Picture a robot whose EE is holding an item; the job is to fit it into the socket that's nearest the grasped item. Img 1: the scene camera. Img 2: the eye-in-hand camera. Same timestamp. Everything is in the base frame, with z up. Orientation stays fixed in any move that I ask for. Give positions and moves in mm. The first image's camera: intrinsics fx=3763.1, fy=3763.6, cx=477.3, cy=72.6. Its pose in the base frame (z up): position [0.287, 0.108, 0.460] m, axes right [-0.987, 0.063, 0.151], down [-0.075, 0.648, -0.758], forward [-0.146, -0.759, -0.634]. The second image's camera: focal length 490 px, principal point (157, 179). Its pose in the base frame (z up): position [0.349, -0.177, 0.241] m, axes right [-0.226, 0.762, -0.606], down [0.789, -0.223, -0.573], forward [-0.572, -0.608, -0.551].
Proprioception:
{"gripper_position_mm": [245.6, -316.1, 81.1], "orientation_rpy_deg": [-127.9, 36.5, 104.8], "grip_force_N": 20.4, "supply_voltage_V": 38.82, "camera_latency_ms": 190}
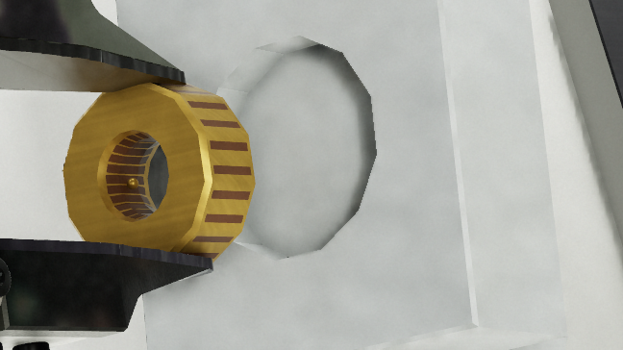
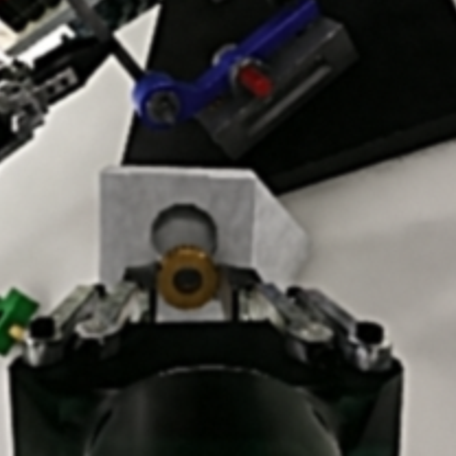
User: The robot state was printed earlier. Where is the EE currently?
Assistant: [245.6, -316.1, 81.1]
